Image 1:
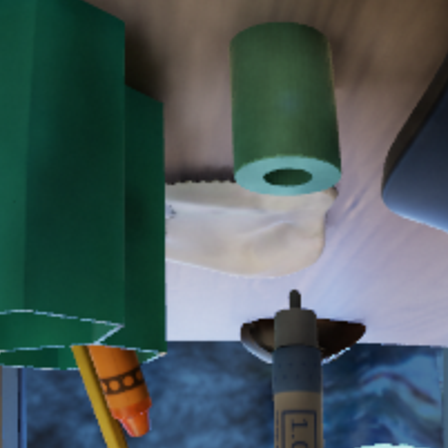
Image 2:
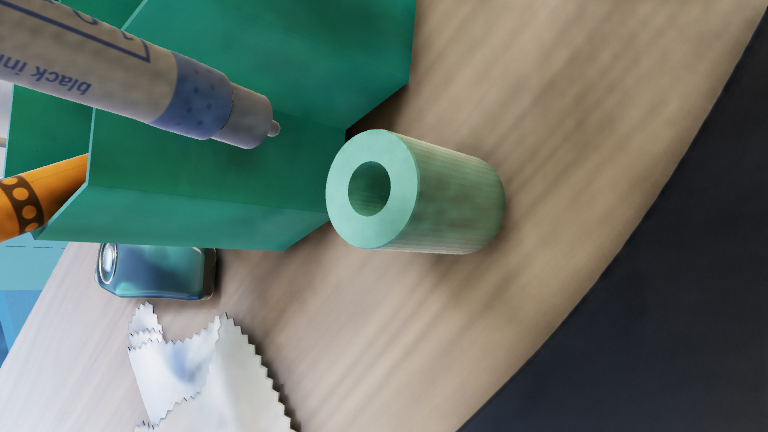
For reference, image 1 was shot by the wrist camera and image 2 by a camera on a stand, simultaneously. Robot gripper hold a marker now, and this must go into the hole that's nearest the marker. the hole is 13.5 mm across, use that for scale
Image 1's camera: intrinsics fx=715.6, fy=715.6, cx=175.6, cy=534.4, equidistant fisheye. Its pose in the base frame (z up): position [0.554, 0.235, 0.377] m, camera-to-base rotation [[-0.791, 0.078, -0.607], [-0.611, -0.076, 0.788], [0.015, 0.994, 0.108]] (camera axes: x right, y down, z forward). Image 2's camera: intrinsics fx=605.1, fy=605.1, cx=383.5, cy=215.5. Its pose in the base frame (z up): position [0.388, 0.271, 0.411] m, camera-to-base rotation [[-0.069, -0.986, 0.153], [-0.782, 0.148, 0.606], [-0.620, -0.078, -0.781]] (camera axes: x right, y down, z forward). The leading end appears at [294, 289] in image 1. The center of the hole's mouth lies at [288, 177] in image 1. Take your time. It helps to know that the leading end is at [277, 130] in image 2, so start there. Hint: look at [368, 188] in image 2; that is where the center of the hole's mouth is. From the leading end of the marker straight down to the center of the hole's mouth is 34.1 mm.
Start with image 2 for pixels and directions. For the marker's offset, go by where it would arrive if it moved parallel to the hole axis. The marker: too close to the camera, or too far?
Too close
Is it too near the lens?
Yes
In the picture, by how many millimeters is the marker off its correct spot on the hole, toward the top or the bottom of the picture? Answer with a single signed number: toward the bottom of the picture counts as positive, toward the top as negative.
-8.1 mm
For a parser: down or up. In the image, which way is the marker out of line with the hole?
up
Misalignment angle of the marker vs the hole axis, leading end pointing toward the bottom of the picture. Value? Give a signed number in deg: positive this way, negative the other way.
+4
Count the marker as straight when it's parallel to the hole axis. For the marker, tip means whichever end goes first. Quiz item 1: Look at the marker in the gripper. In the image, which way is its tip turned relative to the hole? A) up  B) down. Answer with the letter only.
B
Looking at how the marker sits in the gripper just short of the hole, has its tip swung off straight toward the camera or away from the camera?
Its tip has swung 2° away from the camera.
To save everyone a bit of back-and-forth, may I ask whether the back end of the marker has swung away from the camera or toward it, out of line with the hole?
Toward
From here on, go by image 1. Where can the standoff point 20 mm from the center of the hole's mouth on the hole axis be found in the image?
[291, 246]
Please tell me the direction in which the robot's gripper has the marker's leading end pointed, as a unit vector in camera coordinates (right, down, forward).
[0.00, -1.00, -0.02]
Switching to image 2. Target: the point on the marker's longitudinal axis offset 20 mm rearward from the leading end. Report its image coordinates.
[190, 98]
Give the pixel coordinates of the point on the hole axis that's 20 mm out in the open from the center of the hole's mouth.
[309, 178]
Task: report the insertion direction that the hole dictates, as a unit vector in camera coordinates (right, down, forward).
[0.62, 0.08, 0.78]
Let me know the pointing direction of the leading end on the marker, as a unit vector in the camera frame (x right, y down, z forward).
[0.57, 0.15, 0.81]
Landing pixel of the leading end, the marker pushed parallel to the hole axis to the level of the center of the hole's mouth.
[387, 157]
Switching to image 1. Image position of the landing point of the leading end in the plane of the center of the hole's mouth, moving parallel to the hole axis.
[288, 164]
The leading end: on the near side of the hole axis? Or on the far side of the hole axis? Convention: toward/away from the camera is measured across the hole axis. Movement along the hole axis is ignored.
Near side
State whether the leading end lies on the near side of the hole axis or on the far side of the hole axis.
Near side
